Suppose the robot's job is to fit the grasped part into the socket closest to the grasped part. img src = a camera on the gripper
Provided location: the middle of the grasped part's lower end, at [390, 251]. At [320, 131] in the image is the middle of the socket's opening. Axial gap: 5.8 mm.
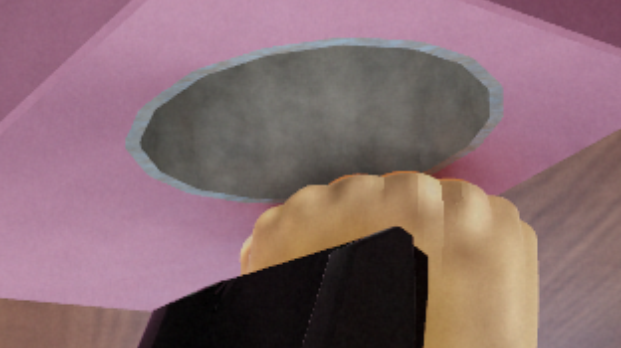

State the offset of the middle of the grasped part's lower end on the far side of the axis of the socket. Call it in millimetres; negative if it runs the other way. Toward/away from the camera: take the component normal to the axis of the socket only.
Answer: +19.8
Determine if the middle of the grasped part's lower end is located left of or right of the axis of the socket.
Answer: Right
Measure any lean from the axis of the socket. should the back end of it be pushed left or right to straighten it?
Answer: right
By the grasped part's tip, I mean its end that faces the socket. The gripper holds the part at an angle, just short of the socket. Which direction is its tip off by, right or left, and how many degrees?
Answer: Right, 6 degrees
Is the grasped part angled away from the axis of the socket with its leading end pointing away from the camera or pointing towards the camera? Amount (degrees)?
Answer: Away, 14°
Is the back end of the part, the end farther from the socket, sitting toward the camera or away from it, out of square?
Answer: Toward the camera
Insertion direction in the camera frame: [-0.16, -0.88, 0.45]
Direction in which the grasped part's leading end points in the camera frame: [-0.06, -0.75, 0.66]
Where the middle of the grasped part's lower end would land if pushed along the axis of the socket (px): [383, 201]
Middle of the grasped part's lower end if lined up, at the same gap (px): [327, 188]
